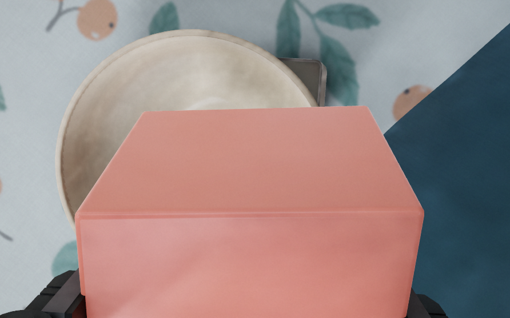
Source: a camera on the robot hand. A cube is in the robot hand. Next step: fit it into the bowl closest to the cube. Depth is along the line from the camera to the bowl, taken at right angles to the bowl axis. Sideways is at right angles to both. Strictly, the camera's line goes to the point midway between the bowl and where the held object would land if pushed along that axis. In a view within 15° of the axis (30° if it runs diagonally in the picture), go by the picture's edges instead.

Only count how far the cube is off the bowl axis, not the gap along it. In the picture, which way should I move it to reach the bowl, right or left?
left
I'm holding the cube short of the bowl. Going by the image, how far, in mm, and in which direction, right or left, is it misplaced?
24.7 mm, right
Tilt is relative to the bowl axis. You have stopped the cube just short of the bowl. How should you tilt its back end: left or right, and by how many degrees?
Left, 7°
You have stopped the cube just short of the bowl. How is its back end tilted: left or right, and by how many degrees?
Right, 7°
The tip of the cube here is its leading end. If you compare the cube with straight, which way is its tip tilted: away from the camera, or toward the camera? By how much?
Toward the camera, 8 degrees
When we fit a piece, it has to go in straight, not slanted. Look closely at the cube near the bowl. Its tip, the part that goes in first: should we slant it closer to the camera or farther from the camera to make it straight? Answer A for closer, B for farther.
B
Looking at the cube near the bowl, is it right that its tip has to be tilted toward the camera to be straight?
No
